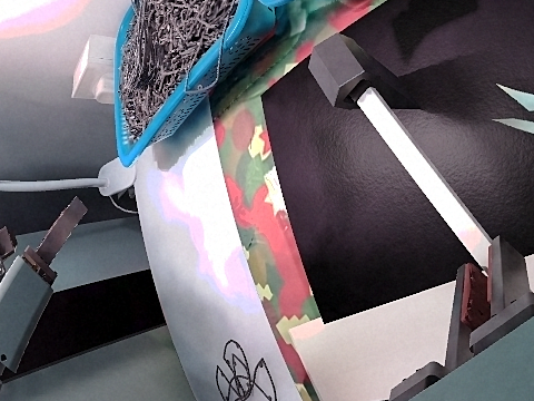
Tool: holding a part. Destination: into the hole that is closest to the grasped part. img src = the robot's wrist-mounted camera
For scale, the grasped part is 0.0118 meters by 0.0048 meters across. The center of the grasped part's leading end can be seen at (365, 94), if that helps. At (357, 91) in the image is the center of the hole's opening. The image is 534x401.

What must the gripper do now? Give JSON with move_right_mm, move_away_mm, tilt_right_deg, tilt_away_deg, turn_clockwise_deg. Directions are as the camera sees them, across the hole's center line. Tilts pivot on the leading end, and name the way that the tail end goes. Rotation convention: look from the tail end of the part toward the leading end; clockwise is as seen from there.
{"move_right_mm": -2.6, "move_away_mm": -1.9, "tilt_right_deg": -1, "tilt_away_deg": -3, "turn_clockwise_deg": 3}
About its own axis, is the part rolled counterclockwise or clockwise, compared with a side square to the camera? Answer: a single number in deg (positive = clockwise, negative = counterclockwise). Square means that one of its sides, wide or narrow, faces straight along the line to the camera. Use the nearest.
-25.1
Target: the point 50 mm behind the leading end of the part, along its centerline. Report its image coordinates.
(418, 164)
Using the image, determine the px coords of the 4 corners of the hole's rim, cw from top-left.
(361, 78), (372, 81), (352, 104), (341, 101)
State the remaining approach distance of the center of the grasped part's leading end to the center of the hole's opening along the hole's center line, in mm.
3.2 mm
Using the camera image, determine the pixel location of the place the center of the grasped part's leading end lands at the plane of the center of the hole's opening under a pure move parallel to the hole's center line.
(362, 90)
